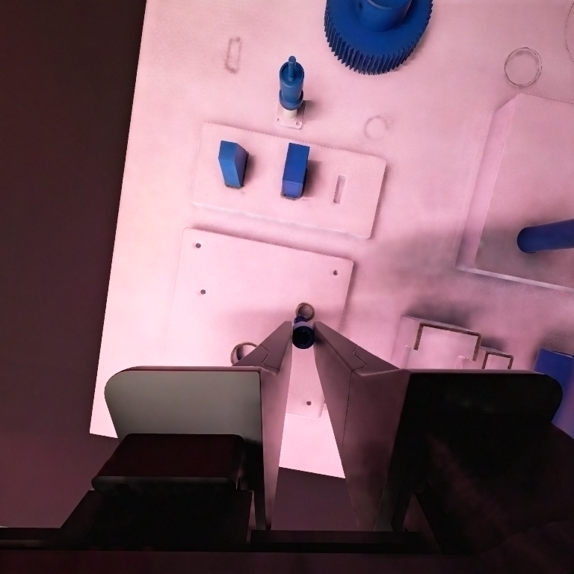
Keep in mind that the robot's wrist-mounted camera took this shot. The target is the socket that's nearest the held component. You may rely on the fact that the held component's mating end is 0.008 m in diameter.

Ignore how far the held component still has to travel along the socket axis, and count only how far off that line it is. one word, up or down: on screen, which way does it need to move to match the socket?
up

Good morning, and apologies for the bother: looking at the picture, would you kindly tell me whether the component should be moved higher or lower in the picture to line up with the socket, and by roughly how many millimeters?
Higher, by 5.8 mm

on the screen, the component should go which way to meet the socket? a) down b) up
b

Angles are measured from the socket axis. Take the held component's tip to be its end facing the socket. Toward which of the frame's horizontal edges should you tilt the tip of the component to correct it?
Toward the bottom edge

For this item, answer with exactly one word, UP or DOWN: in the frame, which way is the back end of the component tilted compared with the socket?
DOWN

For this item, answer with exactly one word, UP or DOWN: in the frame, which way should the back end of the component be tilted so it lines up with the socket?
UP

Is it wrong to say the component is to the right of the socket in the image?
Yes
